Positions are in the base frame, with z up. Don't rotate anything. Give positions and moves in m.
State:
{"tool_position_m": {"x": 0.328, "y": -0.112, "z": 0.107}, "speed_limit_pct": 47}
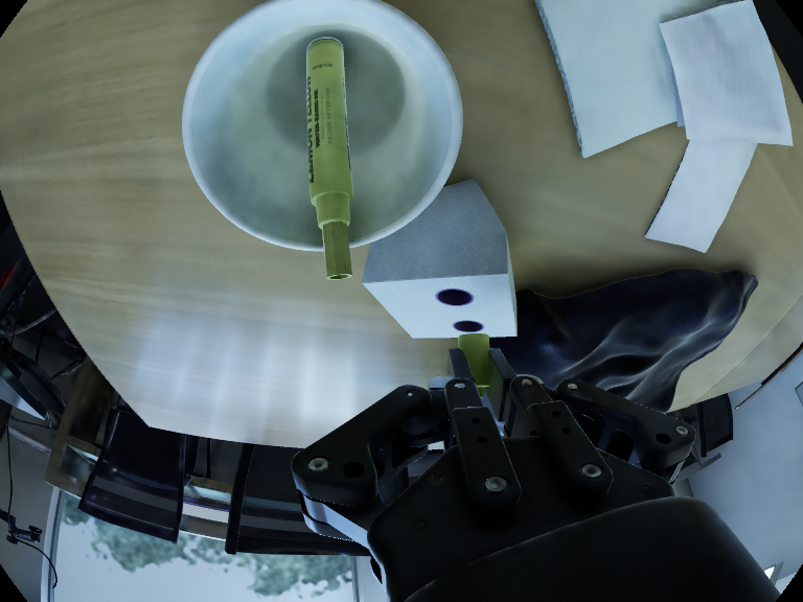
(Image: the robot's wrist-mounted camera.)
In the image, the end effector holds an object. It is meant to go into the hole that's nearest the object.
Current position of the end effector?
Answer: {"x": 0.328, "y": -0.112, "z": 0.107}
